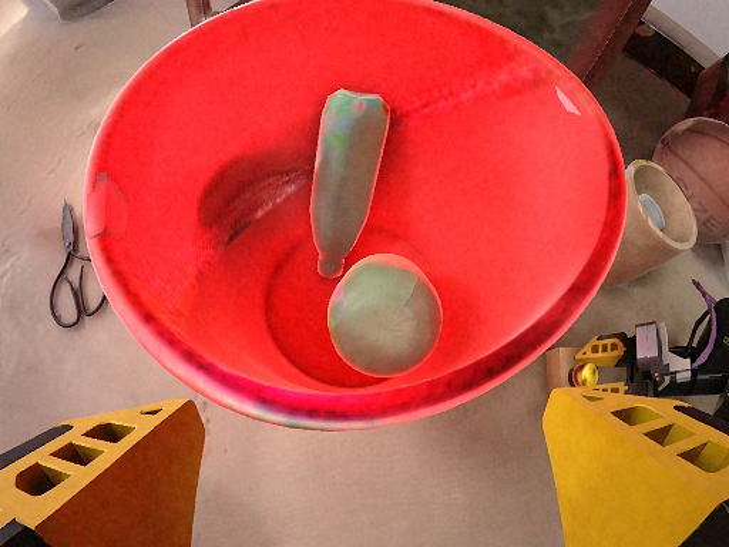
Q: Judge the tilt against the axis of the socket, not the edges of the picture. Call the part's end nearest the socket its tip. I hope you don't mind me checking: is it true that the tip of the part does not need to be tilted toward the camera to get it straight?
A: Yes
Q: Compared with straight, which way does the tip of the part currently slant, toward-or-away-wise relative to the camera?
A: Toward the camera
